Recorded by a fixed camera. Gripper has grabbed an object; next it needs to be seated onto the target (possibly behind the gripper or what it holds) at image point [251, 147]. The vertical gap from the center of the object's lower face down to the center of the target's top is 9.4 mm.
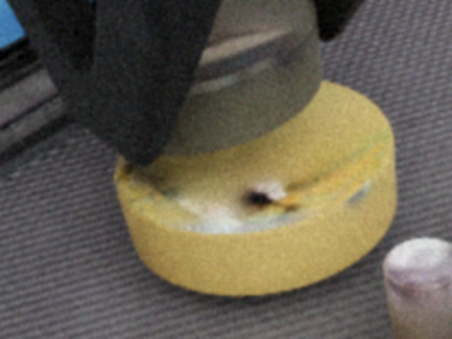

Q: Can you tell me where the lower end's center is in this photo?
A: (210, 91)
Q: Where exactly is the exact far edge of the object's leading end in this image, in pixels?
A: (201, 39)
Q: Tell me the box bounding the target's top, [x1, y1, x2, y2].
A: [113, 74, 393, 233]
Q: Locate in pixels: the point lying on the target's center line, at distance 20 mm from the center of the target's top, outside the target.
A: (228, 21)
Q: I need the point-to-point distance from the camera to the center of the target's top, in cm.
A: 19.4 cm
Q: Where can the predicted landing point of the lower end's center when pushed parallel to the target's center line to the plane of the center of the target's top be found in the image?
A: (221, 149)
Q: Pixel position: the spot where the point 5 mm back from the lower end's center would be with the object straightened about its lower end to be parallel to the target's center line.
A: (204, 59)
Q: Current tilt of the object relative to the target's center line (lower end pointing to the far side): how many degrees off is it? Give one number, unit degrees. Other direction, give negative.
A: -1
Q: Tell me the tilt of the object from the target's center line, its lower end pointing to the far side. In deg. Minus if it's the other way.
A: -1
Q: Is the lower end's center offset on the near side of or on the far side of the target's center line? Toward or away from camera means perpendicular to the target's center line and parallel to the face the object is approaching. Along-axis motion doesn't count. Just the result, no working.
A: Far side
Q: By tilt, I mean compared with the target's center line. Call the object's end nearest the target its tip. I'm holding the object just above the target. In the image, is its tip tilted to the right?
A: Yes
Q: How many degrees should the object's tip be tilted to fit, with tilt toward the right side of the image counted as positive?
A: -3°
